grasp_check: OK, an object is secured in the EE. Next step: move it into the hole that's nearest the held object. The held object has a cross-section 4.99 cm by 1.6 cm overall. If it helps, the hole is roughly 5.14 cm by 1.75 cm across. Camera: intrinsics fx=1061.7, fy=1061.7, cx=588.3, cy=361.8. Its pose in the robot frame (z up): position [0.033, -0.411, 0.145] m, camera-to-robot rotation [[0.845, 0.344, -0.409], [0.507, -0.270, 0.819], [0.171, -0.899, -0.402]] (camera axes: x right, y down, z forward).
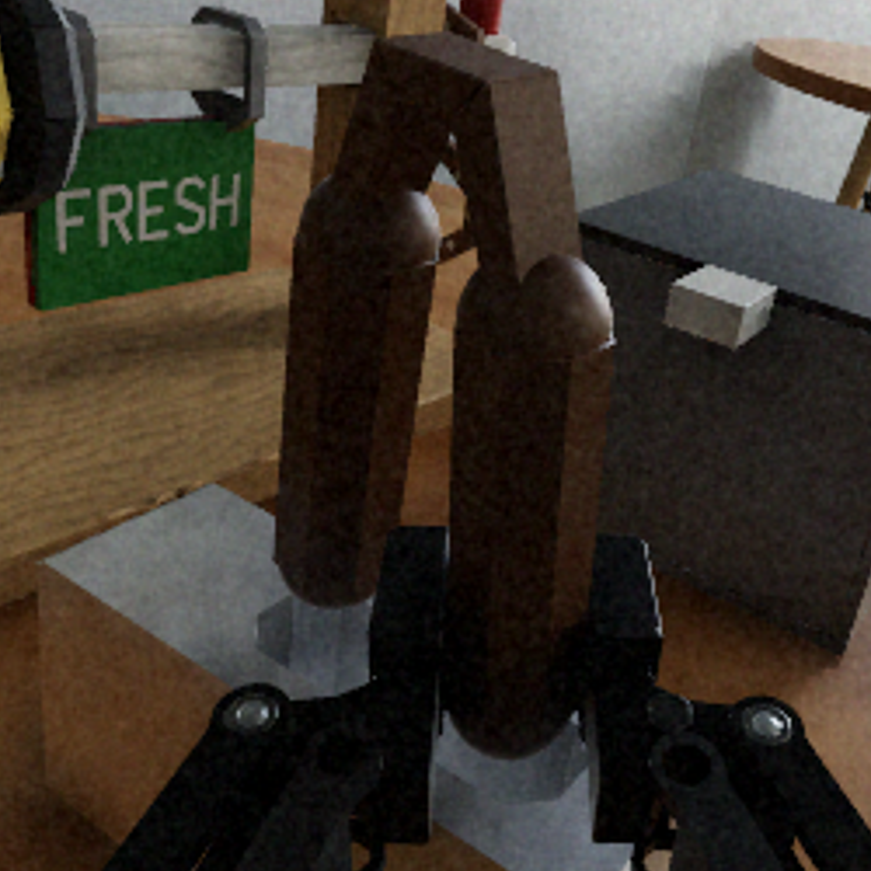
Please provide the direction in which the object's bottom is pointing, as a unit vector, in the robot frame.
[-0.01, 0.09, -1.00]
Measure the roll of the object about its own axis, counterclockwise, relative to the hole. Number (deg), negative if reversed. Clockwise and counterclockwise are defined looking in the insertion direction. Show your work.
Across its bottom, its midline runs from (387, 679) to (440, 646)
Matched to the hole, that would run from (391, 682) to (436, 643)
So it's rolled about 9° clockwise
Answer: -9
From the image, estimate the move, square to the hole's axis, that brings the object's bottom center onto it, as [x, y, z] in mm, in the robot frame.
[0.5, -0.1, 0.0]
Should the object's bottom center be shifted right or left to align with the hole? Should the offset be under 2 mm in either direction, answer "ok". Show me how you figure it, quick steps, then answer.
Bottom at (414, 662), hole at (414, 685)
Gap along the axis ≈ 3.7 mm
Pushed straight in, it lands at (411, 684)
Its miss has a component of 2.7 px left
Scale that way ≈ 7.46 px/mm
Offset = 2.7 / 7.46 = 0.4 mm
Answer: ok
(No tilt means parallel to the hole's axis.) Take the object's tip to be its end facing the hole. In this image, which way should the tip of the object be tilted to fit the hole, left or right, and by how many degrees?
Left, 2 degrees
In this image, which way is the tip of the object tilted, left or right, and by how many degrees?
Right, 2 degrees
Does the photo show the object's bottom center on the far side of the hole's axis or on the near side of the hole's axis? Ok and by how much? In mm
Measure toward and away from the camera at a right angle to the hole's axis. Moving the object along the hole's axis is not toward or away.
Far side, 0.3 mm
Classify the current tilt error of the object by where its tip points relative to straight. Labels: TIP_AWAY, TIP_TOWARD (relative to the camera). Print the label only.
TIP_AWAY
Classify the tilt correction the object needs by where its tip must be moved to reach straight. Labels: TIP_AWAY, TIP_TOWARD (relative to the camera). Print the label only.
TIP_TOWARD
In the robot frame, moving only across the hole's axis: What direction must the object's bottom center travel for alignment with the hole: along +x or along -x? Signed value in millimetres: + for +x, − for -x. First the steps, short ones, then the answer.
Move right ≈ 0.4 mm, along [0.83, 0.56, 0.00]
Move to the far side ≈ -0.3 mm, along [-0.56, 0.83, 0.00]
x: 0.4 × 0.83 + -0.3 × -0.56 = 0.5 mm
Answer: 0.5
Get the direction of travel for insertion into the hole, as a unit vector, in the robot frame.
[0.00, 0.00, -1.00]
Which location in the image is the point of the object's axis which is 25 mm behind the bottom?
(427, 513)
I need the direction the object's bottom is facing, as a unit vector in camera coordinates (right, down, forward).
[-0.14, 0.87, 0.48]
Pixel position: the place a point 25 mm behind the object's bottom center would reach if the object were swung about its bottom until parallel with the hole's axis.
(435, 504)
